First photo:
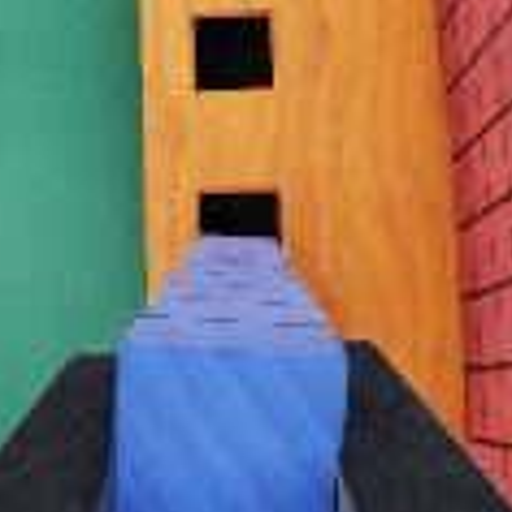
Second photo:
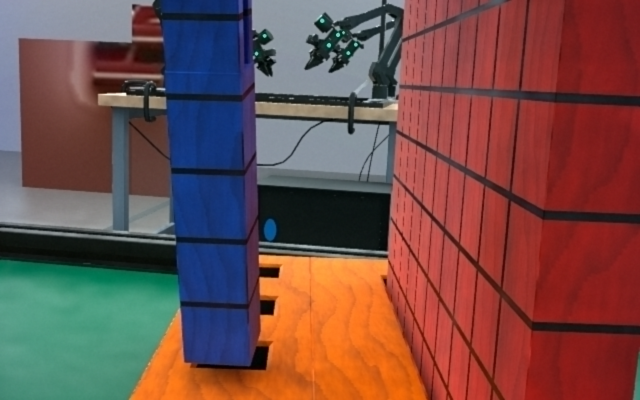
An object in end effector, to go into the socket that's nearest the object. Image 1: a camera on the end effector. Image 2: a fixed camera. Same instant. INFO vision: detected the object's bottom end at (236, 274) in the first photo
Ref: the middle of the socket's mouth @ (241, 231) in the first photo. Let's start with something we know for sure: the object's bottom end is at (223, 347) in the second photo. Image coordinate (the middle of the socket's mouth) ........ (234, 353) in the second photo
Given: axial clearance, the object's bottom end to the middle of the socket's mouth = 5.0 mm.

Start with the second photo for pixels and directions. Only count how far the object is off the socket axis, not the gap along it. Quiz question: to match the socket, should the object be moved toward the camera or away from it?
Away from it

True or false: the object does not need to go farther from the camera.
False

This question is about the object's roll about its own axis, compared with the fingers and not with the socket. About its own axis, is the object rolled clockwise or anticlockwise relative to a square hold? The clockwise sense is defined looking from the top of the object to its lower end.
Clockwise

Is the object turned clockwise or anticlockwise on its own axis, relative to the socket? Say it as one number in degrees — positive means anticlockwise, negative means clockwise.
-5.4

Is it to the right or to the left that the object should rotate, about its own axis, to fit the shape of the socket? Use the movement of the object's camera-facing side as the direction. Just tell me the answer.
Right

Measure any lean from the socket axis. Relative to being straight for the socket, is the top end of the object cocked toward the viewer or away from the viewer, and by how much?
Toward the viewer, 10.2°

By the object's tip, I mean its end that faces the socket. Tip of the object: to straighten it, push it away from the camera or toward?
Toward

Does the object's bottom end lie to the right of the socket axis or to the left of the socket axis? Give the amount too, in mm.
2.3 mm left

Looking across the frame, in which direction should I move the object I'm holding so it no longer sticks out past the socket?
To the right.
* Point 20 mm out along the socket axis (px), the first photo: (245, 215)
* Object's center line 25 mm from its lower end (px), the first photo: (235, 287)
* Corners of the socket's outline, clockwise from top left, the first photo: (196, 190), (282, 187), (286, 271), (199, 275)
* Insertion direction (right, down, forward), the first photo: [0.00, 0.28, 0.96]
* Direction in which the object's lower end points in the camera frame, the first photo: [0.03, 0.10, 0.99]
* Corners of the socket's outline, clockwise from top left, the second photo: (203, 339), (271, 341), (267, 369), (192, 366)
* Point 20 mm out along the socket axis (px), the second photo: (236, 269)
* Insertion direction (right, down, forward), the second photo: [-0.05, 0.98, 0.17]
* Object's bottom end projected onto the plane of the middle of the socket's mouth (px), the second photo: (223, 369)
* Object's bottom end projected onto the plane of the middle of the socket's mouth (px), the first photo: (235, 277)

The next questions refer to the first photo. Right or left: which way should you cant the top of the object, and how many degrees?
Right, 2.0 degrees
